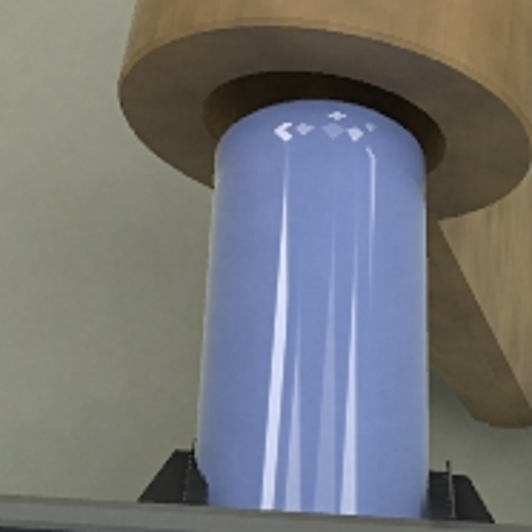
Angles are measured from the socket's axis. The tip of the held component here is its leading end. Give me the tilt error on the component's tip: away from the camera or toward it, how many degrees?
Away from the camera, 8°
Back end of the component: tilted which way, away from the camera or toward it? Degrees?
Toward the camera, 8°
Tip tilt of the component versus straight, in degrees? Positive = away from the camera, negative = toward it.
+8°
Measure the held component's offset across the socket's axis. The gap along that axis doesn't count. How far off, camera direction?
1.8 mm too close to the camera.
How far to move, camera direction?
1.8 mm away from the camera.
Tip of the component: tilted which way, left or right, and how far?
6° to the left
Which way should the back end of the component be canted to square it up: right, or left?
It should be canted left.
